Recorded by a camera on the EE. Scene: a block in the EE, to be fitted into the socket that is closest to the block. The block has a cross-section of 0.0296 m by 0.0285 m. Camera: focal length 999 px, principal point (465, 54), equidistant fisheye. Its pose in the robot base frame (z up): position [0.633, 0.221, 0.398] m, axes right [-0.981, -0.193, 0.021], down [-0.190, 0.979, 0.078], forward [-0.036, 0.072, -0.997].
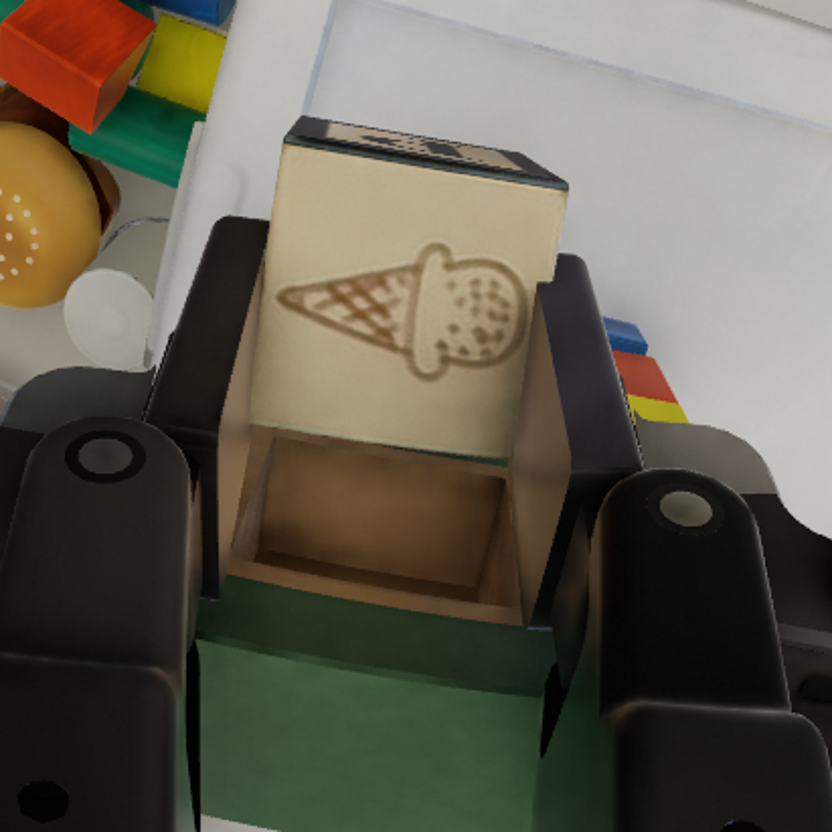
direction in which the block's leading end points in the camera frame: [-0.18, 0.98, -0.01]
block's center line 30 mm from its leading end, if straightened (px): (423, 157)
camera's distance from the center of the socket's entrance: 12.3 cm
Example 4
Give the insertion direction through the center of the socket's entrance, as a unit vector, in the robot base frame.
[0.00, 1.00, 0.00]
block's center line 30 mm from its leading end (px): (420, 153)
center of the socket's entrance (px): (383, 516)
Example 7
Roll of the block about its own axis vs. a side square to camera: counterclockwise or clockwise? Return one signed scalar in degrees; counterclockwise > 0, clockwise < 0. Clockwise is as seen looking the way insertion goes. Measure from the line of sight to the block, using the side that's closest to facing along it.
5
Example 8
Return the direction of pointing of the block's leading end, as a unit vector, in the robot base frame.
[-0.01, 1.00, 0.08]
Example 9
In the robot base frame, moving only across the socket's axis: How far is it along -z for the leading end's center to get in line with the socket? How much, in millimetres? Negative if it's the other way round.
-4
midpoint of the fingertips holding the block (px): (391, 313)
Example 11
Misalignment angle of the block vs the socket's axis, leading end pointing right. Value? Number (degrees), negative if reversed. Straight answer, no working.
1
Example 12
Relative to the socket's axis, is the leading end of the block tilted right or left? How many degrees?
right, 1°
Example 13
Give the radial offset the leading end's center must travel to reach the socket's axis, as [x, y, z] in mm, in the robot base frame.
[-3.2, 0.0, 3.9]
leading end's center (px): (377, 401)
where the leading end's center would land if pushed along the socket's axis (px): (359, 495)
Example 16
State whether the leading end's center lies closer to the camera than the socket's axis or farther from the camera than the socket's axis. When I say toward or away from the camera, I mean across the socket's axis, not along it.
farther
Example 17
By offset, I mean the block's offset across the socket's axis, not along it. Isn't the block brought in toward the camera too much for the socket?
No
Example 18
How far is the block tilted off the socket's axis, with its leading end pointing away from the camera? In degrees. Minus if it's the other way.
-5
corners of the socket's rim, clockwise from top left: (274, 435), (507, 478), (521, 609), (227, 556)
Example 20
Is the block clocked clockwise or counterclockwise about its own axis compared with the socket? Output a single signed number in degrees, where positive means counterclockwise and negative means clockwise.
5
